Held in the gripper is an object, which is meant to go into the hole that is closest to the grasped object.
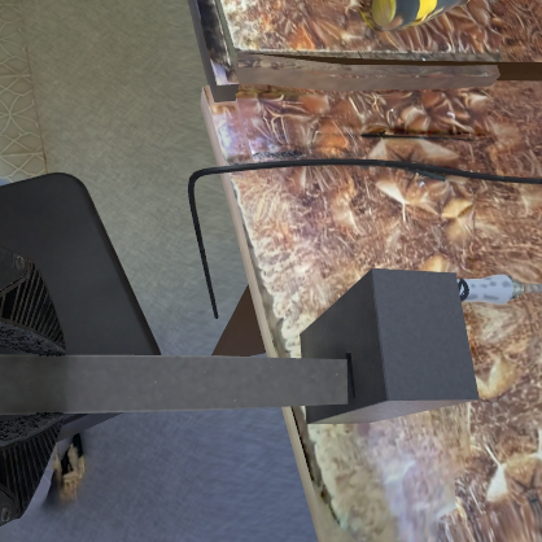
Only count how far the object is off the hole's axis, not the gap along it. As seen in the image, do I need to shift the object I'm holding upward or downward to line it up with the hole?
upward
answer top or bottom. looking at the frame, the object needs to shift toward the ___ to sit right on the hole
top
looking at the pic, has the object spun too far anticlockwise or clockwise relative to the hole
clockwise
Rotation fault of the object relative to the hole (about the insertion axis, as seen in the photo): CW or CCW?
CW
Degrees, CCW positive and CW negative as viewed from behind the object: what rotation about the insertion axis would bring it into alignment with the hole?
12°
